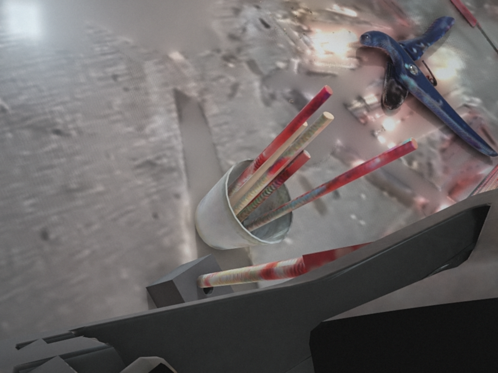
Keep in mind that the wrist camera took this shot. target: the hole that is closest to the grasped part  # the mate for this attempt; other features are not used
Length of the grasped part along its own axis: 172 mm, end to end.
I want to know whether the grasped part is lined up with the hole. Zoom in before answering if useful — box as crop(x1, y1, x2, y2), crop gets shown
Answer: crop(150, 230, 250, 330)
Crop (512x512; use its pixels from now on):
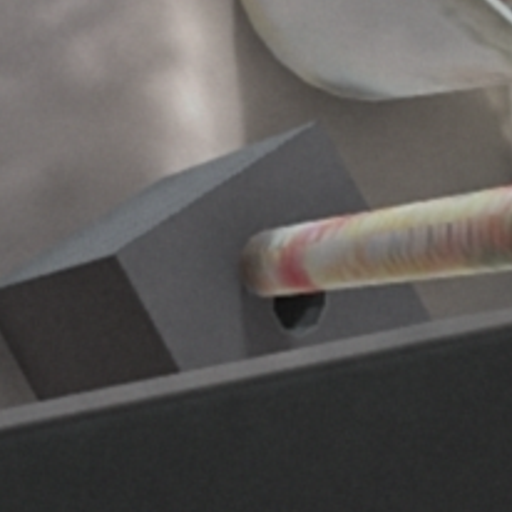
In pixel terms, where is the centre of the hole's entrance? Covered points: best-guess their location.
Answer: [299, 295]
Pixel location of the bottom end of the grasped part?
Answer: [260, 263]
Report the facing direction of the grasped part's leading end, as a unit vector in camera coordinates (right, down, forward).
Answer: [-0.46, 0.26, 0.85]
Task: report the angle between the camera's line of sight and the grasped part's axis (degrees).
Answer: 21
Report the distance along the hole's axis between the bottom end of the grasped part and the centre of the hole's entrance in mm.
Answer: 0.7 mm
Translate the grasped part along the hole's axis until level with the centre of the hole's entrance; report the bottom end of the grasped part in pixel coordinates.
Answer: [258, 264]
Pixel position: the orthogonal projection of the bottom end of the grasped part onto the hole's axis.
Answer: [302, 294]
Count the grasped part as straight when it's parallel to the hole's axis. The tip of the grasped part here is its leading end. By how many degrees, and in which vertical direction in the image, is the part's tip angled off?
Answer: 2° up
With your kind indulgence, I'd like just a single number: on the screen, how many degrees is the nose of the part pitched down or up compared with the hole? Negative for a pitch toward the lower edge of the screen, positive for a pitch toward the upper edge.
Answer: +2°
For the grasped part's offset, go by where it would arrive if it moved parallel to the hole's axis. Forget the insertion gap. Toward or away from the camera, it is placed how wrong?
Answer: Too much toward the camera
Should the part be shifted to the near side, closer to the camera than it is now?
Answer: No
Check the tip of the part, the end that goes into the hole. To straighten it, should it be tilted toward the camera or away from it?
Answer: Toward the camera
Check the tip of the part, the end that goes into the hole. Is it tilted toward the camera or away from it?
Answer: Away from it
